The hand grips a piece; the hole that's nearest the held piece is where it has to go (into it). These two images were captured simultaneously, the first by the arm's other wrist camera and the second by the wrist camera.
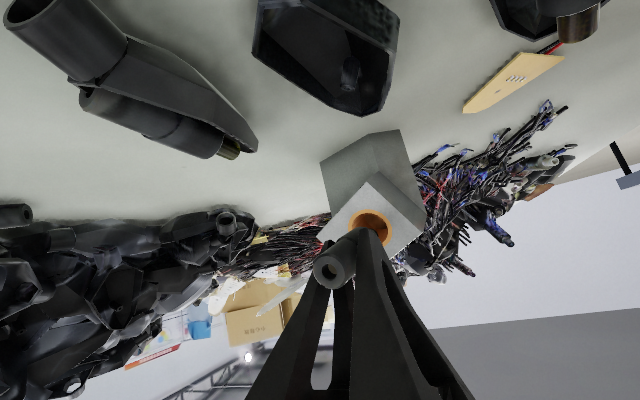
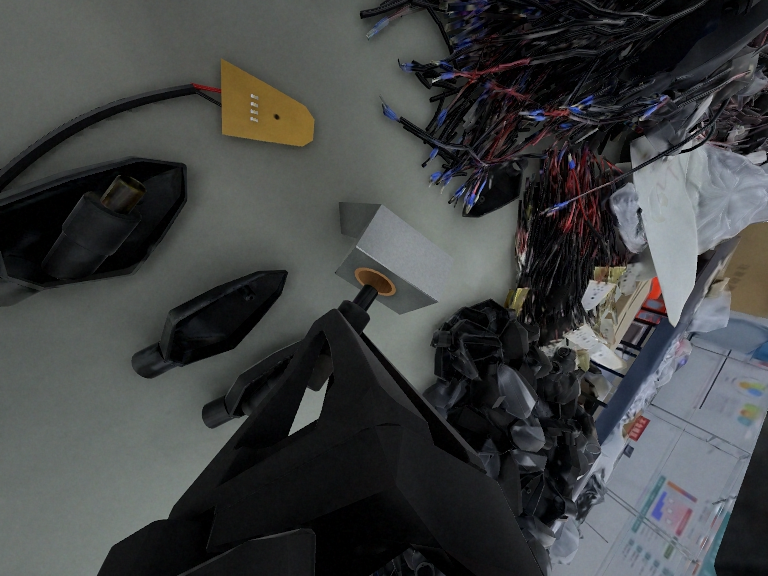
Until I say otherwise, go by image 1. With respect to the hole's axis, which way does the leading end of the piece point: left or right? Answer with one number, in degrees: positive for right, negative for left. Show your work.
Leading end at (370, 236)
50 mm back along its center line: (336, 265)
If it were straight, that would be at (339, 284)
The difference has a component of 4.4 px left
At about 2.38 px/mm, that's 4.4 / 2.38 = 1.8 mm
Its back end leans asin(1.8 / 50) = 2° that way, so its leading end points right
=> 2
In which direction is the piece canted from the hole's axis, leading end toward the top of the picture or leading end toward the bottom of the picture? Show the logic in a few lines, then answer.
Leading end at (370, 236)
50 mm back along its center line: (336, 265)
If it were straight, that would be at (339, 284)
The difference has a component of 16.4 px toward the top of the picture
At about 2.15 px/mm, that's 16.4 / 2.15 = 7.6 mm
Its back end leans asin(7.6 / 50) = 9° that way, so its leading end points toward the bottom of the picture
=> Down
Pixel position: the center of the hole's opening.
(369, 229)
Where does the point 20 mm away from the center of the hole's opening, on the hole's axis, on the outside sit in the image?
(359, 244)
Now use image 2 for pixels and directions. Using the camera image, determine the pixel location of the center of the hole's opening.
(374, 282)
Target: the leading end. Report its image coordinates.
(371, 288)
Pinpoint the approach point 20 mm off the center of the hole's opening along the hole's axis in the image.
(359, 312)
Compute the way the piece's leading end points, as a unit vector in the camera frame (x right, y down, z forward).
[0.53, -0.78, 0.35]
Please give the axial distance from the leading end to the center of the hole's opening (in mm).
5.6
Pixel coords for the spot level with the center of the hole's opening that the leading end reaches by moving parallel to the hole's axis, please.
(375, 280)
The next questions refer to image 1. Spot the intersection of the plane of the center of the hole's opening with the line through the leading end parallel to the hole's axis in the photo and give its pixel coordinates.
(373, 232)
